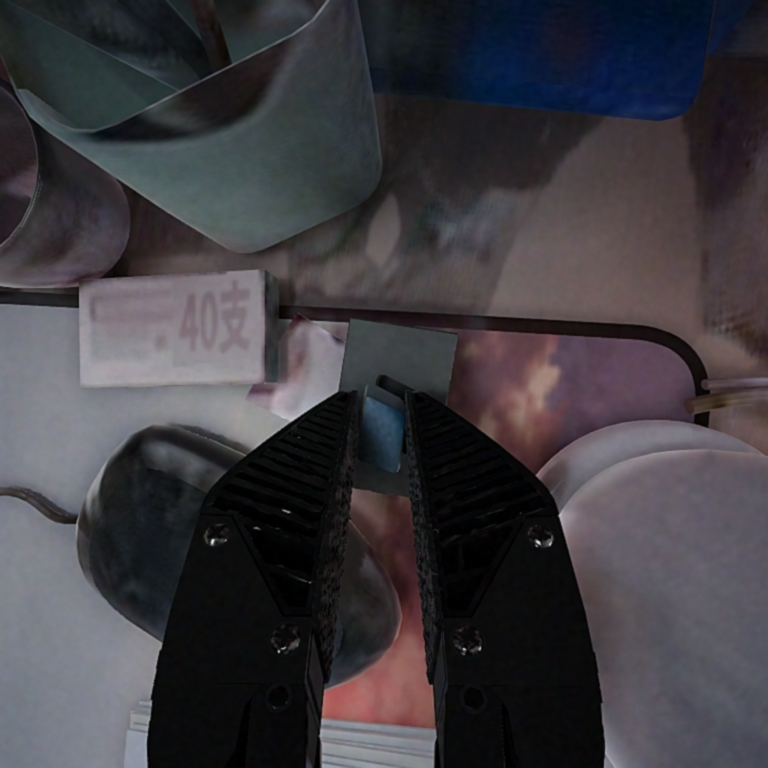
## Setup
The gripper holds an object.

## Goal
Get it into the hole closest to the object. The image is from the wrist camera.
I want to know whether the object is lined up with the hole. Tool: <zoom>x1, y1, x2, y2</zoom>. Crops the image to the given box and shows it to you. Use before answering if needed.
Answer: <zoom>290, 340, 460, 510</zoom>
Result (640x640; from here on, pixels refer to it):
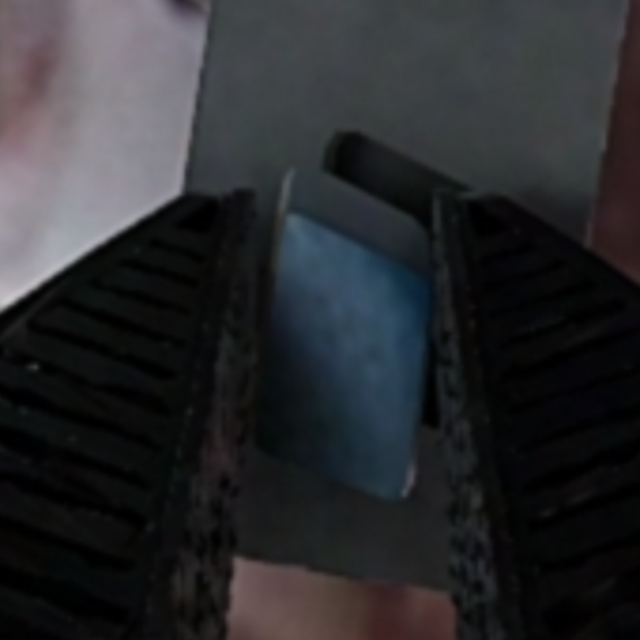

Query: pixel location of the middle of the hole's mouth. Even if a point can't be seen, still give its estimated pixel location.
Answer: [403, 292]

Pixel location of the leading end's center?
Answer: [348, 295]

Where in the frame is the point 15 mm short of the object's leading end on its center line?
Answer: [345, 358]

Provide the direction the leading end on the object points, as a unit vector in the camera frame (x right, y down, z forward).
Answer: [0.01, -0.23, 0.97]

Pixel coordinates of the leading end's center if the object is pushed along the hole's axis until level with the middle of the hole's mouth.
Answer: [357, 288]

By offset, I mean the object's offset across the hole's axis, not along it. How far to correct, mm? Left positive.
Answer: -3.8 mm

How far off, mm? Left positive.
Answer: 3.8 mm

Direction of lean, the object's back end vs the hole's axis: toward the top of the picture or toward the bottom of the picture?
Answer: Down

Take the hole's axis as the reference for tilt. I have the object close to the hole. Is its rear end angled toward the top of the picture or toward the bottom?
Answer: Bottom

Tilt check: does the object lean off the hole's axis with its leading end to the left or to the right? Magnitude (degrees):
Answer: Left, 5°

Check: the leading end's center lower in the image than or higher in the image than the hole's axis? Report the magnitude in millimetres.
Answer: Higher, 0.3 mm
